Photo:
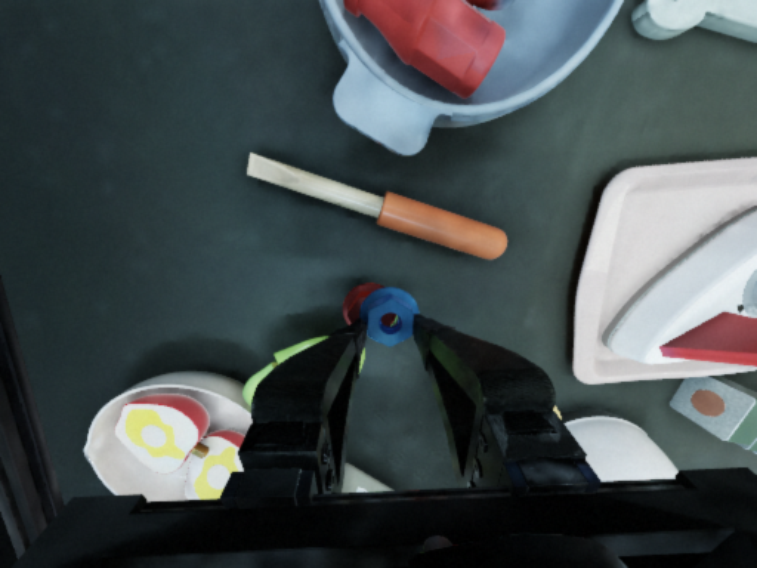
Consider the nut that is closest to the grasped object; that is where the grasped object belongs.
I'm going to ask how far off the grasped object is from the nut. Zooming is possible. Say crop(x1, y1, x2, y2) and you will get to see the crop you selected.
crop(340, 250, 490, 400)
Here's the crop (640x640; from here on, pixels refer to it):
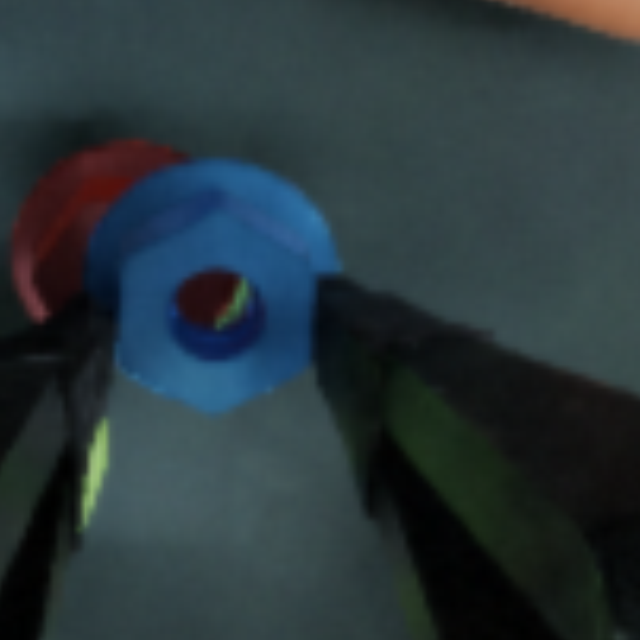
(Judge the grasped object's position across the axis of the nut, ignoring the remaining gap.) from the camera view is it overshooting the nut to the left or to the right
to the right
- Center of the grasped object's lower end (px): (210, 280)
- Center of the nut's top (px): (130, 286)
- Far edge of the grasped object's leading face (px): (225, 397)
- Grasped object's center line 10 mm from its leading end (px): (214, 307)
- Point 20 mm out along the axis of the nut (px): (134, 353)
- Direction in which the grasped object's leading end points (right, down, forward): [-0.01, -0.22, 0.98]
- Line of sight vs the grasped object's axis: 20 degrees
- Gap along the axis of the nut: 1.4 mm
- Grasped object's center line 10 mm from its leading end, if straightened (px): (217, 311)
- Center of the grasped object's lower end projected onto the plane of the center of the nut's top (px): (209, 276)
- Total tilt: 4 degrees
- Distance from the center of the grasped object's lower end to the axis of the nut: 10.9 mm
